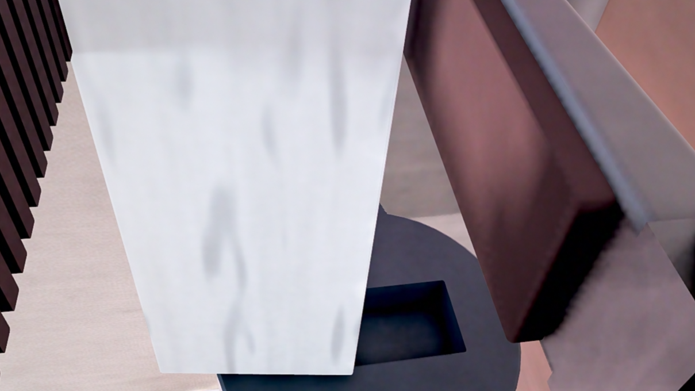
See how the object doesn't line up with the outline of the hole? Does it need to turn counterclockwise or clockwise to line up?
counterclockwise
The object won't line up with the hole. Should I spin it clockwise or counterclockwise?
Spin it 8° counterclockwise.
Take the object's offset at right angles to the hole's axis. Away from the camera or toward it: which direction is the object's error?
Toward the camera.
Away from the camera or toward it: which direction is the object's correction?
Away from the camera.
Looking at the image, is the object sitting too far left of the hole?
Yes
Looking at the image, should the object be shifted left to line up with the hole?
No
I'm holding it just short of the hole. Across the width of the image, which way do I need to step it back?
To the right.
